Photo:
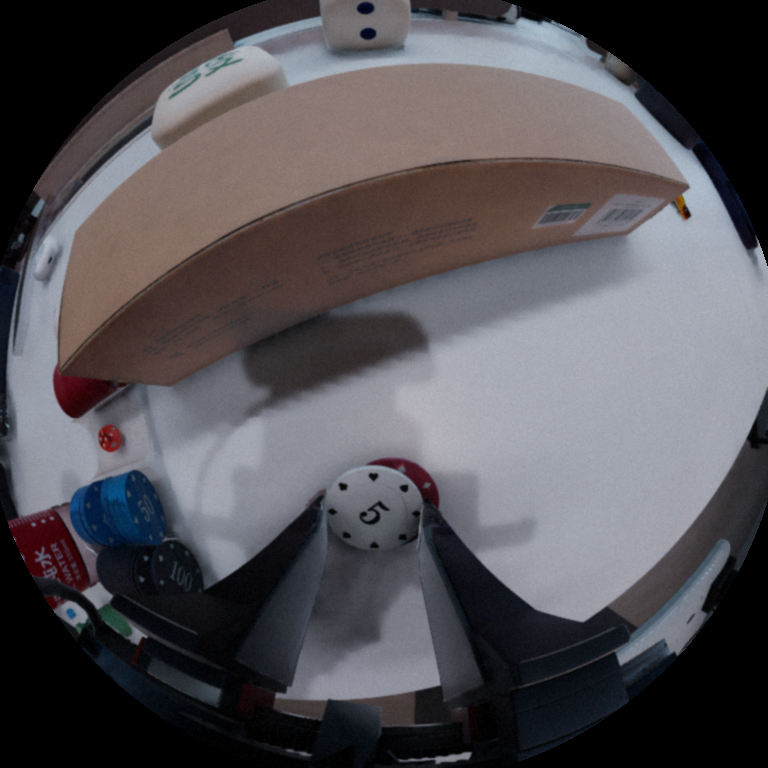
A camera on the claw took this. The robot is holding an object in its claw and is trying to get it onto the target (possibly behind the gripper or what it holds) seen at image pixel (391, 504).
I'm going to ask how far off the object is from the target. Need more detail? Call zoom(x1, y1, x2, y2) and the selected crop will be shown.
zoom(260, 380, 520, 640)
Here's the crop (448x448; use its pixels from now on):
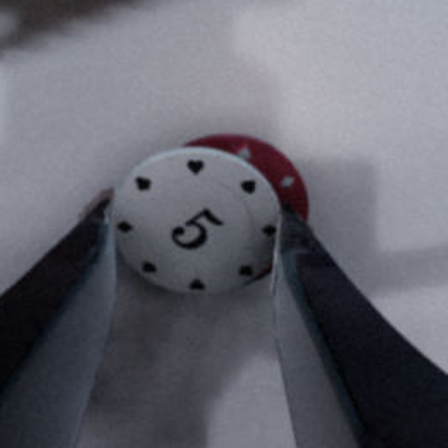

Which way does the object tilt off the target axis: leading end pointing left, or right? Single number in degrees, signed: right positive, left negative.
1

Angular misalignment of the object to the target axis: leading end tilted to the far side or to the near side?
near side

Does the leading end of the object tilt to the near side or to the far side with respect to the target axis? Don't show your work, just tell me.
near side

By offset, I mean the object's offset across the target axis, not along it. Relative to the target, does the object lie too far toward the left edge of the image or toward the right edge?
It lies too far toward the left edge.

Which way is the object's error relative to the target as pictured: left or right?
Left

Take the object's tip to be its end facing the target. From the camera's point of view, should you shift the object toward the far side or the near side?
The near side

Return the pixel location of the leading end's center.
[196, 222]

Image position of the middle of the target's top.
[227, 214]

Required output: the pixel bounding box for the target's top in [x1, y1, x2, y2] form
[144, 135, 309, 283]

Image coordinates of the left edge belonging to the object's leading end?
[113, 217]

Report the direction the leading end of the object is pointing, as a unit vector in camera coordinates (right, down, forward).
[0.03, -0.08, 1.00]

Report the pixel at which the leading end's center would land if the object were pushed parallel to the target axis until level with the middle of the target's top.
[197, 218]
